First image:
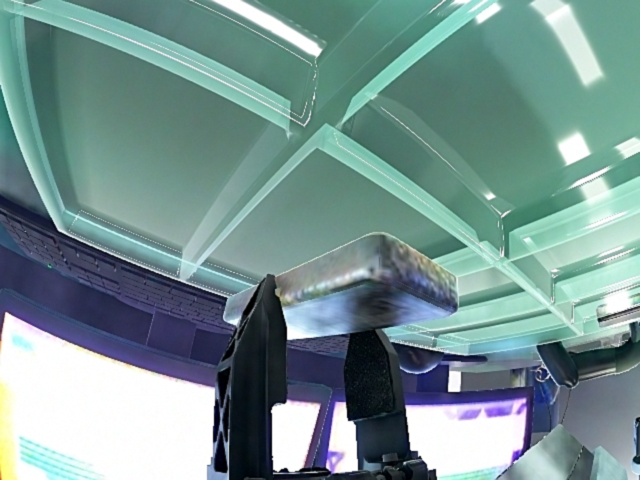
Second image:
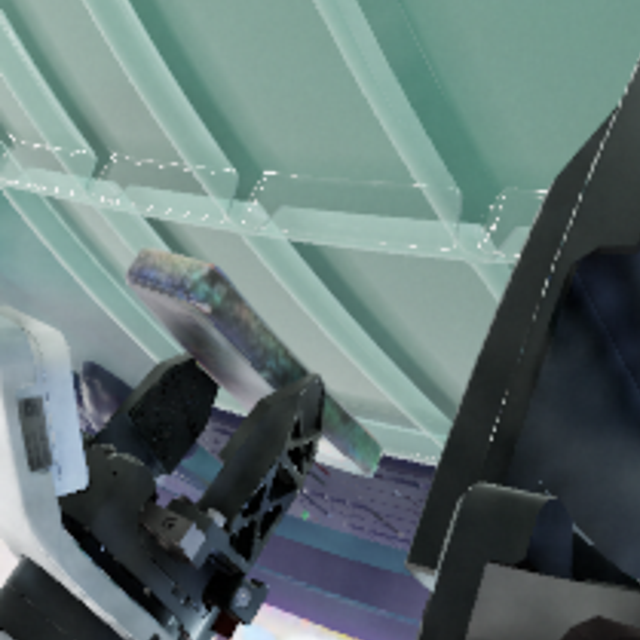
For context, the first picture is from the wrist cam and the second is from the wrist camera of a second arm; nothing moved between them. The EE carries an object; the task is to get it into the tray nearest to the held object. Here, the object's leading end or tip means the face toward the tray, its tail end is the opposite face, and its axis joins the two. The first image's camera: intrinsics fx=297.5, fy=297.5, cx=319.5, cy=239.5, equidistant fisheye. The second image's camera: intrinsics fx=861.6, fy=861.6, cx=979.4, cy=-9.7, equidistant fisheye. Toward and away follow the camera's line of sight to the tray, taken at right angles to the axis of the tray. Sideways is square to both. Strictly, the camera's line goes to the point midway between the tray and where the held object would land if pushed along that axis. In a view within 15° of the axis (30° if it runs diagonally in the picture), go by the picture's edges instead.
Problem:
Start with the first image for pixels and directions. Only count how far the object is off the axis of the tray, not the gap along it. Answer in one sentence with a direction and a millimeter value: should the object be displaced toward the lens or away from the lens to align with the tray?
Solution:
It should be displaced 6 mm away from the lens.
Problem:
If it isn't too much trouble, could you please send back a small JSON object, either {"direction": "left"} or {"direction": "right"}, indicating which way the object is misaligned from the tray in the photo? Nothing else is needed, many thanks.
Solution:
{"direction": "right"}
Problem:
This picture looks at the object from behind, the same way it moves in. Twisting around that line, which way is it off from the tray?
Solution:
Clockwise.
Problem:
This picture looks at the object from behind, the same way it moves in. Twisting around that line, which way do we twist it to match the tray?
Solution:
Counterclockwise.
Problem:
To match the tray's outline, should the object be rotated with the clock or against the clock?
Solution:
against
